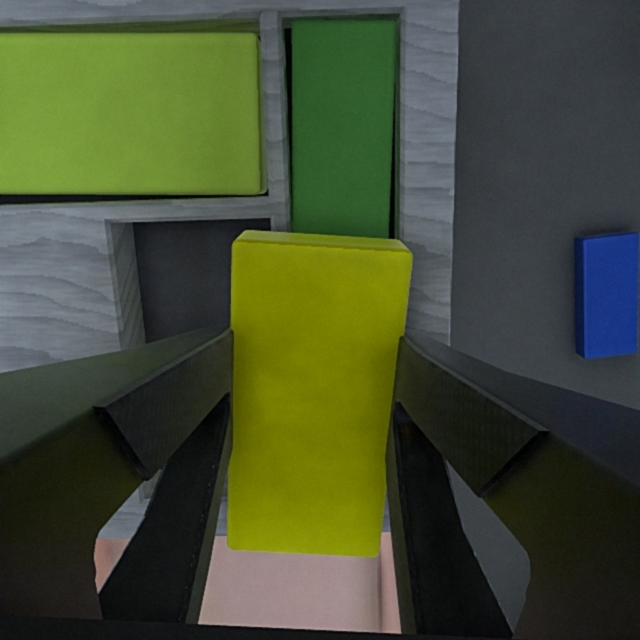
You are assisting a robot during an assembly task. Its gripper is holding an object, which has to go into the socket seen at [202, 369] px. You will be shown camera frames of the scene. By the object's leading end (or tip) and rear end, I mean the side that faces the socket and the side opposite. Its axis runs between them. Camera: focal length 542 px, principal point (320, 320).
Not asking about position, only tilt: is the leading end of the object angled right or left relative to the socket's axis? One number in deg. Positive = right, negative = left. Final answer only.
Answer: -1

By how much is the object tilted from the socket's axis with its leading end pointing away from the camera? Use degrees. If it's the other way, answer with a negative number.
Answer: -2

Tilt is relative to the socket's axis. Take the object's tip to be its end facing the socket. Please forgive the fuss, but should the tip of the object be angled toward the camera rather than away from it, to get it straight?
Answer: No

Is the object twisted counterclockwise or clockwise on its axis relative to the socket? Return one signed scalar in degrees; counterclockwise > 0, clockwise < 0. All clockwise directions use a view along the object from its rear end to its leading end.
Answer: -5

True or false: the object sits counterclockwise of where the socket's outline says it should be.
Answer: False.
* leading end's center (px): (312, 384)
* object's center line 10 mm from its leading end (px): (312, 407)
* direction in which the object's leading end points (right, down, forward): [0.00, -0.29, 0.96]
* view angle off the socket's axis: 23°
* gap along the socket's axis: 7.8 mm
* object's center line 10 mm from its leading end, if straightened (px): (311, 405)
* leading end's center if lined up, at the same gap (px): (193, 382)
